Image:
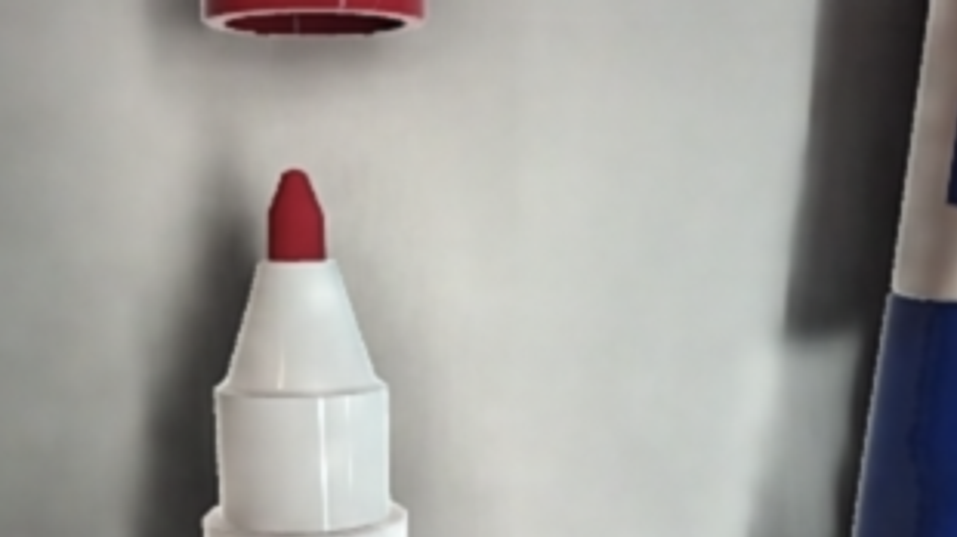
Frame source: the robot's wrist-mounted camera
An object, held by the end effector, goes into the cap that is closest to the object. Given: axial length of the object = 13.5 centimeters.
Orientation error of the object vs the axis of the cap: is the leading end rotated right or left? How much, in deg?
0°
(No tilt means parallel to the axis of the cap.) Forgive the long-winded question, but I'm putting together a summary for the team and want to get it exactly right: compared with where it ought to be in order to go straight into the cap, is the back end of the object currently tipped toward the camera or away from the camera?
Toward
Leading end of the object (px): [294, 168]
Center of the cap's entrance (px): [315, 24]
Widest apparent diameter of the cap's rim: 182 px
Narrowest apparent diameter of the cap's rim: 23 px
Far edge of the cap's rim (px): [314, 35]
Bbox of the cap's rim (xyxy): [223, 12, 405, 35]
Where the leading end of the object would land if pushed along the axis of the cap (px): [288, 17]
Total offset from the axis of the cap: 3.9 mm
